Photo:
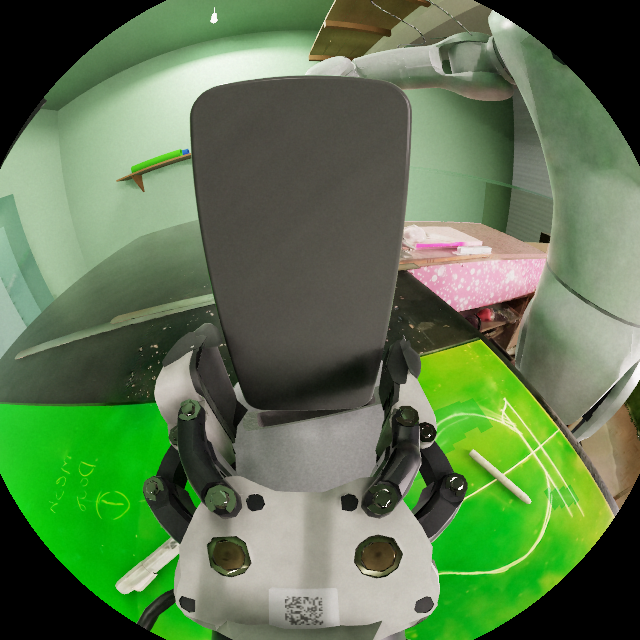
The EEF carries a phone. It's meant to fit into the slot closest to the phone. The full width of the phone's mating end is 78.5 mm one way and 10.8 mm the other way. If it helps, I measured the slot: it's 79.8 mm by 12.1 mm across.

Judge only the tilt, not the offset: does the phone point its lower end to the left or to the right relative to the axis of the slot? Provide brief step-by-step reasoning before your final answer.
Lower end at (308, 405)
50 mm back along its center line: (305, 346)
If it were straight, that would be at (299, 346)
The difference has a component of 6.1 px to the right
At about 2.01 px/mm, that's 6.1 / 2.01 = 3.0 mm
Its top leans asin(3.0 / 50) = 3° that way, so its lower end points to the left
=> left

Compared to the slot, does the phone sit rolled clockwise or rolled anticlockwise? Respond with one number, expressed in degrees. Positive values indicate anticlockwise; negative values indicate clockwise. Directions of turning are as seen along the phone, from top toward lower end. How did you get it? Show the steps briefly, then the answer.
Across its lower end, its midline runs from (257, 405) to (360, 402)
Matched to the slot, that would run from (257, 412) to (358, 395)
So it's rolled about 10° clockwise
=> -10

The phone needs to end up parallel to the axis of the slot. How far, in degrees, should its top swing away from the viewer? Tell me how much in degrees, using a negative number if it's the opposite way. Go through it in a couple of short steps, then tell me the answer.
If it were straight, the phone would be seen about 36° from end-on
It's seen about 35° from end-on
Its top leans 36 - 35 = 1° toward the viewer, so its lower end points away from the viewer
=> 1

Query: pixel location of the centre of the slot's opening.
(316, 409)

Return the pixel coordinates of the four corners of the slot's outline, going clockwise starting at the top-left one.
(256, 412), (371, 389), (377, 402), (257, 427)

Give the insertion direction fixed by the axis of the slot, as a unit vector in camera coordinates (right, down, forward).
[0.06, 0.82, 0.56]

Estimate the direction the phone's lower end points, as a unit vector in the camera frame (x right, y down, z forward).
[0.00, 0.82, 0.57]

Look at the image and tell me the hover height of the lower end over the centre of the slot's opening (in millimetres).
6.0 mm

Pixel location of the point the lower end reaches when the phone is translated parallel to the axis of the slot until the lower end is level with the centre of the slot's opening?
(309, 410)

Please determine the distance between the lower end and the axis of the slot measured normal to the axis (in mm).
4.7 mm
